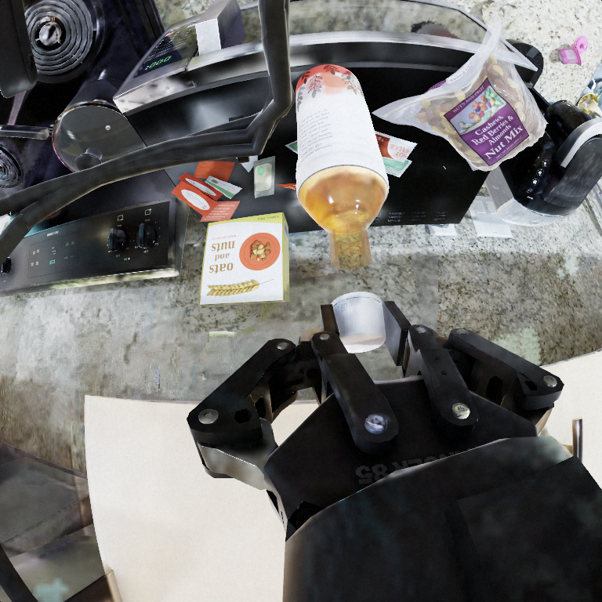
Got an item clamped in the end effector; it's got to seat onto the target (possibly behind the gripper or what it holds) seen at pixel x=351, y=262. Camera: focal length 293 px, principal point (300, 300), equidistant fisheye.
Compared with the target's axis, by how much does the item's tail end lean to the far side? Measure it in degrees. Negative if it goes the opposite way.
-13
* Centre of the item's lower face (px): (356, 305)
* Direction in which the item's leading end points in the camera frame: [0.00, -0.86, 0.52]
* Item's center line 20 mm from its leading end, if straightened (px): (359, 339)
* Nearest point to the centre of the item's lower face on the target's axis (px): (356, 306)
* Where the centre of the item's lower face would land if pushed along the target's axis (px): (350, 261)
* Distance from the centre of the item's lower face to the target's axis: 0.9 mm
